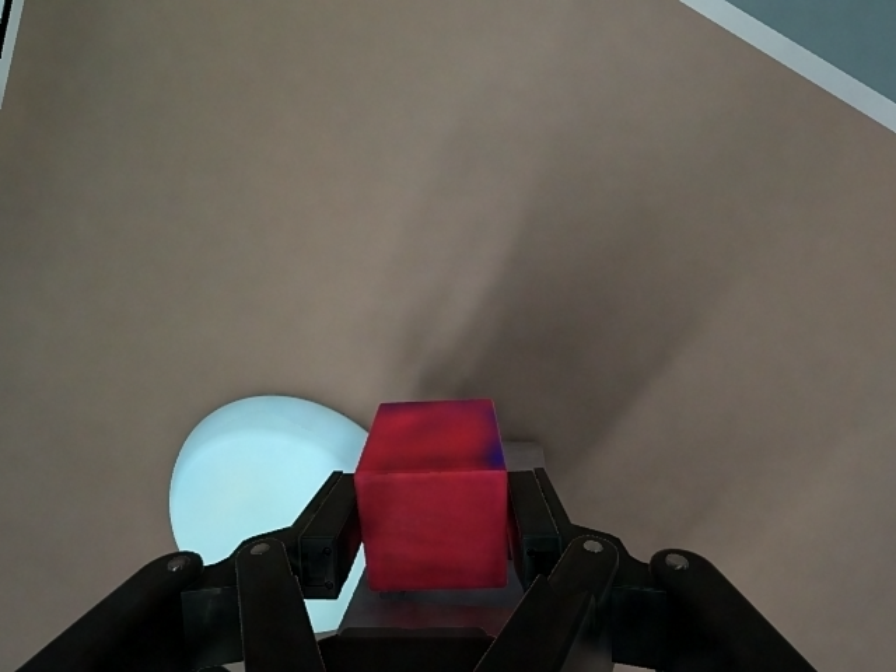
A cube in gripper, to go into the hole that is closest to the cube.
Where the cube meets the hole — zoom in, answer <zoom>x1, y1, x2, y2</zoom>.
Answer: <zoom>210, 292, 590, 672</zoom>
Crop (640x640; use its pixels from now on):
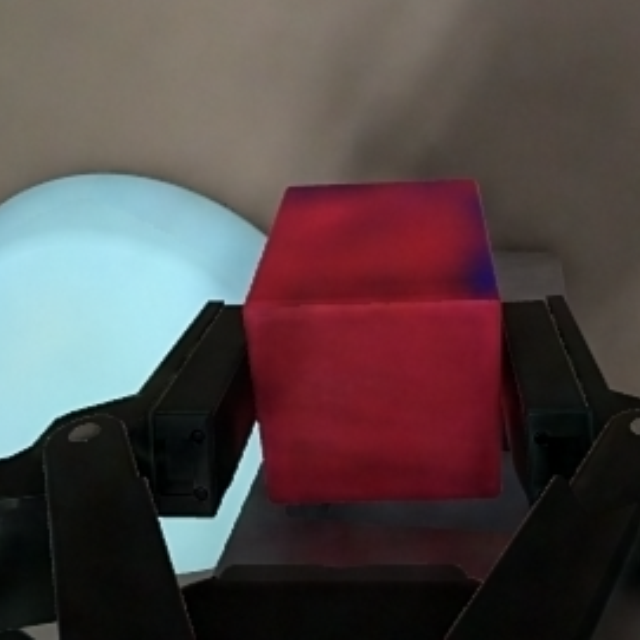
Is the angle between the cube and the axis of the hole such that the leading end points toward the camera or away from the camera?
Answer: Away
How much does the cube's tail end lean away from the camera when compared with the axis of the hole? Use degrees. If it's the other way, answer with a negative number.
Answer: -5.0
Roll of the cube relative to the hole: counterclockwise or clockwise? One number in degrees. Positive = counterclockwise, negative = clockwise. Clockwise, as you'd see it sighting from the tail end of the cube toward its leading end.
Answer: 7.4
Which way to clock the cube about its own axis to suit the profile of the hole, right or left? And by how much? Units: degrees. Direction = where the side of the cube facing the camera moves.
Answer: Left, 7.4°
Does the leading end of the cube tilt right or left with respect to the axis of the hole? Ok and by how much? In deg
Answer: Left, 0.4°
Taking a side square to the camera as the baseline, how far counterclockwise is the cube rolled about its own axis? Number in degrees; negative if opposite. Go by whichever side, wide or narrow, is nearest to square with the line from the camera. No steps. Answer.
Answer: -4.5
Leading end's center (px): [388, 412]
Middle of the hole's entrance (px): [421, 431]
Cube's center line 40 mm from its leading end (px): [378, 269]
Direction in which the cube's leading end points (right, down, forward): [0.05, 0.95, 0.31]
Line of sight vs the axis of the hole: 50.1°
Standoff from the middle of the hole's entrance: 5.2 mm
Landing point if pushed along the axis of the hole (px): [389, 431]
